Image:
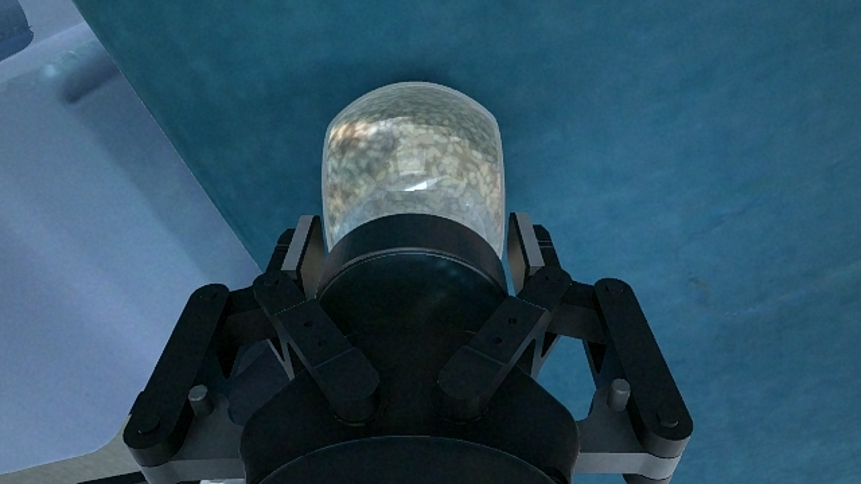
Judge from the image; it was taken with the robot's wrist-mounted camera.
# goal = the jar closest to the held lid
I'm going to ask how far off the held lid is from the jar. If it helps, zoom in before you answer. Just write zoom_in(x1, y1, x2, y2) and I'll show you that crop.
zoom_in(270, 140, 570, 440)
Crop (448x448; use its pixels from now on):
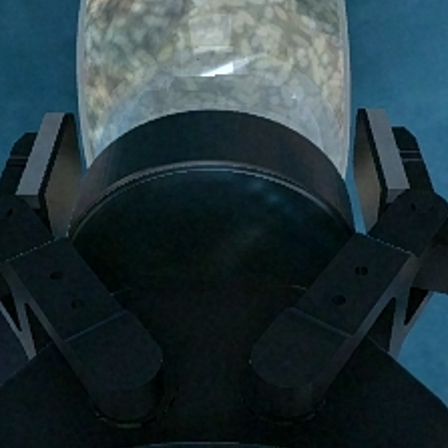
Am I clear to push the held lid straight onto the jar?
Not yet. Move the held lid 2.5 mm toward the camera. Then push it straight on.
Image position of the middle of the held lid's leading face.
[213, 223]
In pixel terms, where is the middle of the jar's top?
[217, 209]
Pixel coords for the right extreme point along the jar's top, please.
[344, 209]
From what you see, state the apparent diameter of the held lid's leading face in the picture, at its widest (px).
275 px
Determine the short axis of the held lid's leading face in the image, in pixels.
210 px
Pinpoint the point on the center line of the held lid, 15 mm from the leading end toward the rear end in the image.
[212, 267]
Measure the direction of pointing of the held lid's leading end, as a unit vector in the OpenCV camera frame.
[-0.01, -0.59, 0.81]
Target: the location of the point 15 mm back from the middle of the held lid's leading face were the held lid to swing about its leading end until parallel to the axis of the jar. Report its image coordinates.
[213, 268]
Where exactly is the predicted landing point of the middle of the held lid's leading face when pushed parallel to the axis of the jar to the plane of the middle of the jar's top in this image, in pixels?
[214, 216]
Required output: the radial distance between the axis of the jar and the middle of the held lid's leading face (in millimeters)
2.7 mm
